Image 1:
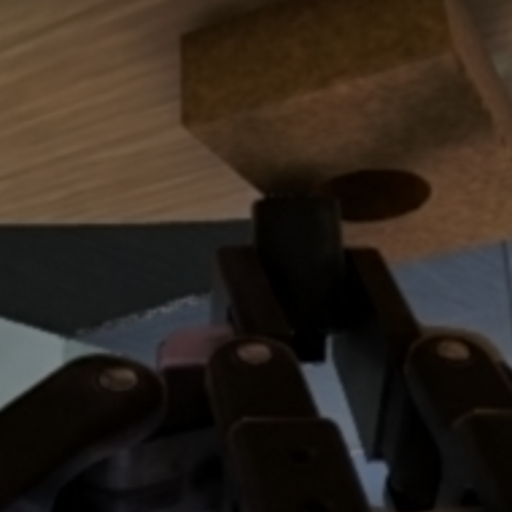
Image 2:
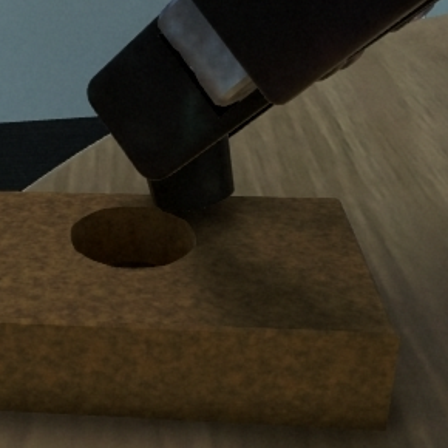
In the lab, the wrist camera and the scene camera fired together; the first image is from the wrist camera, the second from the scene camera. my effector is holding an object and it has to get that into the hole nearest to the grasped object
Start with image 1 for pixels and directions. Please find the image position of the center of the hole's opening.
[370, 197]
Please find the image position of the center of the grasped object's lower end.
[295, 202]
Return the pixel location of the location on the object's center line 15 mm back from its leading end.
[297, 286]
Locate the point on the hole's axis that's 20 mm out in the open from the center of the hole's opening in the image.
[379, 300]
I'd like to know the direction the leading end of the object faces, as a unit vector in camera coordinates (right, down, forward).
[0.01, -0.99, 0.17]
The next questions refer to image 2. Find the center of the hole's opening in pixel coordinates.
[132, 235]
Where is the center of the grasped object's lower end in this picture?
[193, 195]
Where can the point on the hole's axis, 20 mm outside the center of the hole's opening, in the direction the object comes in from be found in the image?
[133, 134]
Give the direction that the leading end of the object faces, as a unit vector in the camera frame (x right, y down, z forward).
[0.23, 0.94, 0.24]
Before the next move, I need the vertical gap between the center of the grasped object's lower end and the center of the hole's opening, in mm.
3
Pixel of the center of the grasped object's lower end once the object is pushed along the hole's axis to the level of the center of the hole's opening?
[193, 210]
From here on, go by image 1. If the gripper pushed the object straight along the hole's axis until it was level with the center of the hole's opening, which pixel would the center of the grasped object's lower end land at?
[294, 186]
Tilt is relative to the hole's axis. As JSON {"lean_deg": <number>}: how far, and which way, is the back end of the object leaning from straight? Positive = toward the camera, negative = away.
{"lean_deg": -14}
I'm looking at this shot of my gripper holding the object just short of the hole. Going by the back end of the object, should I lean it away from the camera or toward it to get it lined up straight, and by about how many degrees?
Toward the camera, 14°
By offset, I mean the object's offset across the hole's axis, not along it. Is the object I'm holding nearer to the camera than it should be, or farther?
It's nearer than it should be.
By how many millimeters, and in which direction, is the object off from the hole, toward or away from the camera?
7 mm toward the camera
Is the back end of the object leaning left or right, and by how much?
Left, 3°
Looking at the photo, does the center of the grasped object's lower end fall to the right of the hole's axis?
No
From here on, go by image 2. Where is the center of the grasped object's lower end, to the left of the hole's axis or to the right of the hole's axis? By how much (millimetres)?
11 mm right
